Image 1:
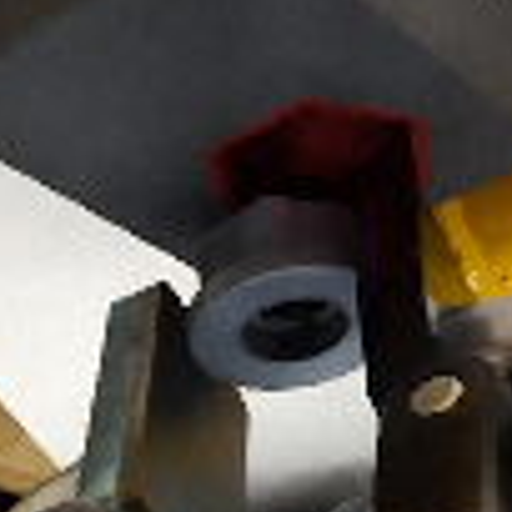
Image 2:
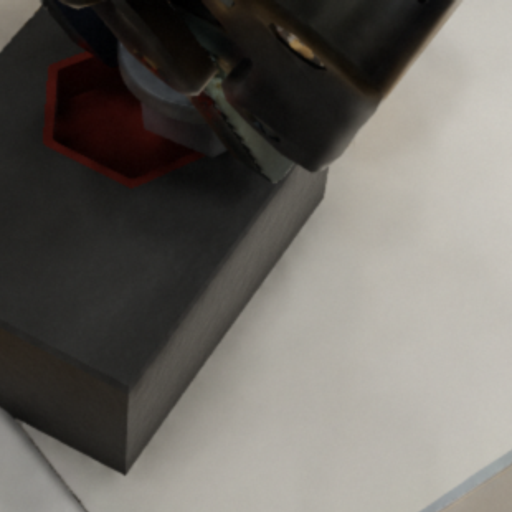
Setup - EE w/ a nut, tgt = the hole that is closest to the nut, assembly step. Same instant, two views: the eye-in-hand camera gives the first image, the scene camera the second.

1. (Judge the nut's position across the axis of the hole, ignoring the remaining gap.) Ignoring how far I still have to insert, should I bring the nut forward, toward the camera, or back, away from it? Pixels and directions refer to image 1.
I should bring it forward.
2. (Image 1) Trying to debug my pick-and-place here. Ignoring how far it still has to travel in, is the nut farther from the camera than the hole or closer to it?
Farther
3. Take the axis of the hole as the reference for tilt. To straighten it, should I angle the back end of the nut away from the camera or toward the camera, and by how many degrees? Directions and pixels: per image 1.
Away from the camera, 5 degrees
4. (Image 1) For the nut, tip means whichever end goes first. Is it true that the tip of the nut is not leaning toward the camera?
Yes
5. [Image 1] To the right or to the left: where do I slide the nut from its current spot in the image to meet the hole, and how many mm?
To the right, 5.8 mm
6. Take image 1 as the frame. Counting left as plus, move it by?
-5.8 mm
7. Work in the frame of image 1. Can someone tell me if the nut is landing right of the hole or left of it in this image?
It's landing left of it.
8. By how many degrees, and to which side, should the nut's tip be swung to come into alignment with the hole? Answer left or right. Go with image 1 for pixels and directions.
4 degrees, right
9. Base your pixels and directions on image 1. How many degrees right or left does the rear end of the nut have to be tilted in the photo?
4° left.
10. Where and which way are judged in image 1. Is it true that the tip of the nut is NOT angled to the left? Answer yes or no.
no
